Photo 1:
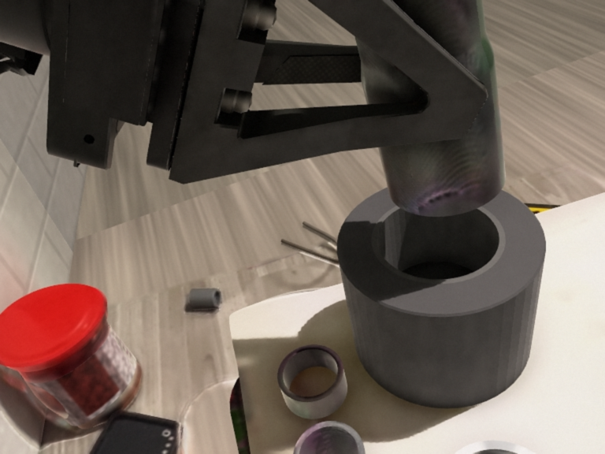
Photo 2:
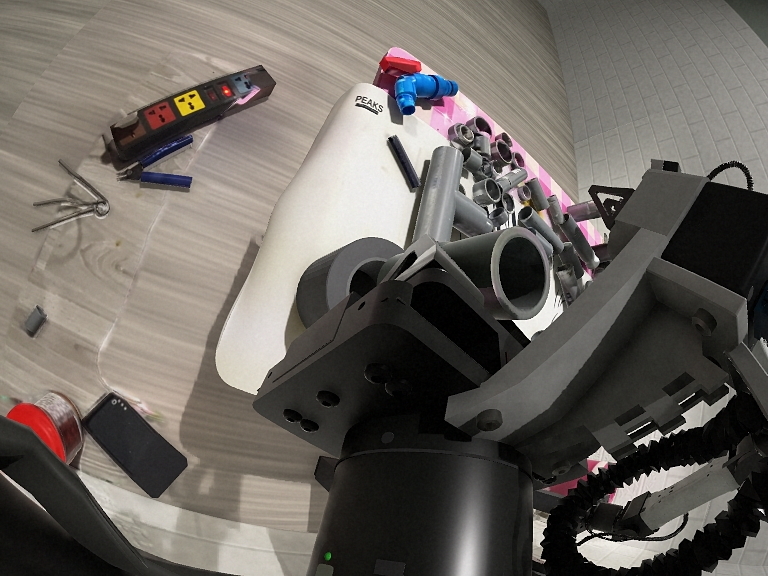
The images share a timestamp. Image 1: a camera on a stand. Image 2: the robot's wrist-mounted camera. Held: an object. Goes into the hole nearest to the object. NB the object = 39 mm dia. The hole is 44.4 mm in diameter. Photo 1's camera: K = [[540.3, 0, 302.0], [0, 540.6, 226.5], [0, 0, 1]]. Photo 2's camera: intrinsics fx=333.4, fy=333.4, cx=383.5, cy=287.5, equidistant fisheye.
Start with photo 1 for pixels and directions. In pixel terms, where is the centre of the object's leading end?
(445, 181)
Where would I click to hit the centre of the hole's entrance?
(436, 236)
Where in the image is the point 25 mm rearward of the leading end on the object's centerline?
(434, 117)
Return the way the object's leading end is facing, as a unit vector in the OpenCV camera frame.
[0.29, 0.76, 0.58]
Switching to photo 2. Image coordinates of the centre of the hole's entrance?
(379, 293)
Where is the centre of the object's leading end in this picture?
(406, 285)
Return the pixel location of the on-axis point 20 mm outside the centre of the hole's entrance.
(397, 290)
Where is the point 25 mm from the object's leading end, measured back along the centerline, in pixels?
(430, 283)
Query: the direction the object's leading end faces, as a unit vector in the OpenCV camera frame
[-0.44, 0.05, 0.90]
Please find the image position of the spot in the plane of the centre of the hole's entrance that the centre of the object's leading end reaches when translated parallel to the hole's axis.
(383, 290)
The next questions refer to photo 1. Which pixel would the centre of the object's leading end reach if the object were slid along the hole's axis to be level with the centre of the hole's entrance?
(445, 236)
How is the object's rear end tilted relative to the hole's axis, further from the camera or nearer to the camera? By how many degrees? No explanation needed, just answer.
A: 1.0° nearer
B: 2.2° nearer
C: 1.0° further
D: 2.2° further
D
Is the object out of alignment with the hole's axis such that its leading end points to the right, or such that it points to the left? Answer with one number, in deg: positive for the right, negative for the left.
+7.2
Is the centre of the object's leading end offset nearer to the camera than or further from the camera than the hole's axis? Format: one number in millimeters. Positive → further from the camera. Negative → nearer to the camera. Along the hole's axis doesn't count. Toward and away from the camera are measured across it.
0
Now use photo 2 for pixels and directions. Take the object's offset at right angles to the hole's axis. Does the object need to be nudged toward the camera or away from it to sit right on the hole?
Toward it
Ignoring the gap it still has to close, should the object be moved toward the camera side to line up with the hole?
Yes
